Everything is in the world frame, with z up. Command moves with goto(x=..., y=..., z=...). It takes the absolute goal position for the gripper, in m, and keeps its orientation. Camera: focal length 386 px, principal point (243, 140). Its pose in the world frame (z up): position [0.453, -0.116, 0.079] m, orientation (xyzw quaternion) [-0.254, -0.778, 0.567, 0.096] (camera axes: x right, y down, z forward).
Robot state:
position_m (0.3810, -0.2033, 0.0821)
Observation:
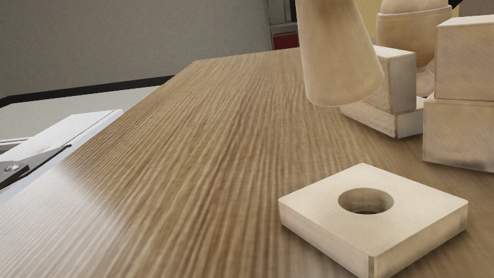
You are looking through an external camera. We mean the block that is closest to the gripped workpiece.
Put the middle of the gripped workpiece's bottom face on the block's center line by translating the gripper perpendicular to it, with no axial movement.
goto(x=0.3792, y=-0.1973, z=0.0821)
